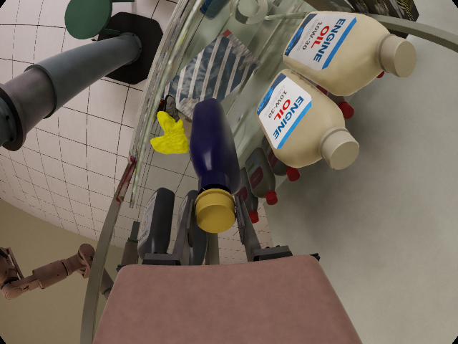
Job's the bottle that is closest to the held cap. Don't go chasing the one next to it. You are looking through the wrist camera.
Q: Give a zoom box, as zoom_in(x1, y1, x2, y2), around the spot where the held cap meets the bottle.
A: zoom_in(160, 150, 260, 250)
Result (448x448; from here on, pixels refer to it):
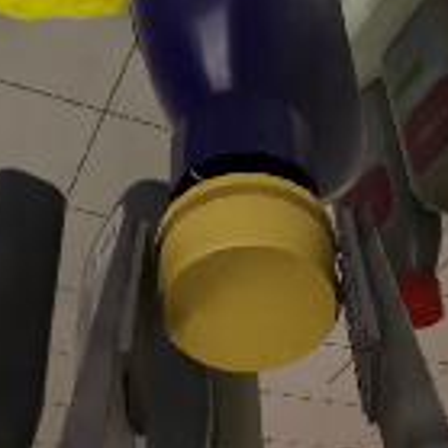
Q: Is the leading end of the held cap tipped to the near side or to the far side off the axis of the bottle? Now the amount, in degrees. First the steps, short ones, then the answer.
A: Leading end at (246, 247)
20 mm back along its center line: (249, 299)
If it were straight, that would be at (250, 313)
The difference has a component of 11.5 px to the near side
At about 2.34 px/mm, that's 11.5 / 2.34 = 4.9 mm
Its back end leans asin(4.9 / 20) = 14° that way, so its leading end points to the far side
Answer: Far side, 14 degrees
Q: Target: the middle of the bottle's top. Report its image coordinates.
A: (244, 203)
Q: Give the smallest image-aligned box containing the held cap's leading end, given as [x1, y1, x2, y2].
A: [156, 173, 336, 313]
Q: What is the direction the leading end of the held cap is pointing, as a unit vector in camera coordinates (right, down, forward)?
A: [-0.09, -0.47, 0.88]
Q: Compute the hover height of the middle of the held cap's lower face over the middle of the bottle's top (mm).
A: 15.0 mm
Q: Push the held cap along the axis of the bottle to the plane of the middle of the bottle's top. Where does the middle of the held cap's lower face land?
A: (243, 203)
